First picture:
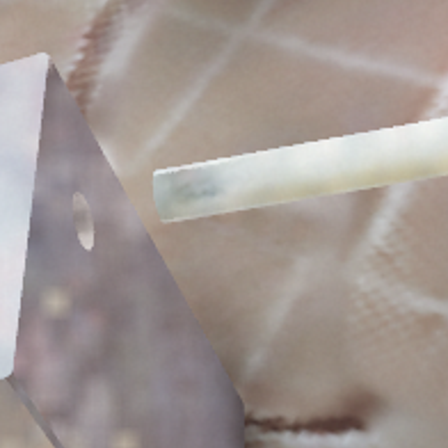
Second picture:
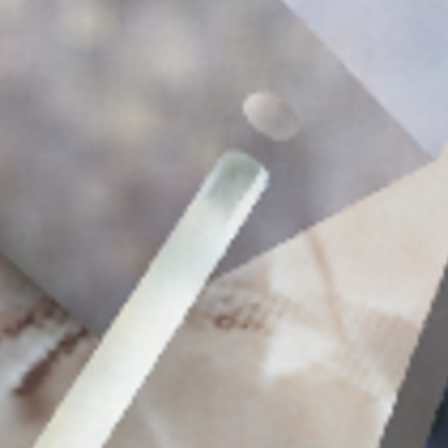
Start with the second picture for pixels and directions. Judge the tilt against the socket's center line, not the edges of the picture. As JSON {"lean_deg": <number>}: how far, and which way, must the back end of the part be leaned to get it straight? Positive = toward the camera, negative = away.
{"lean_deg": 5.7}
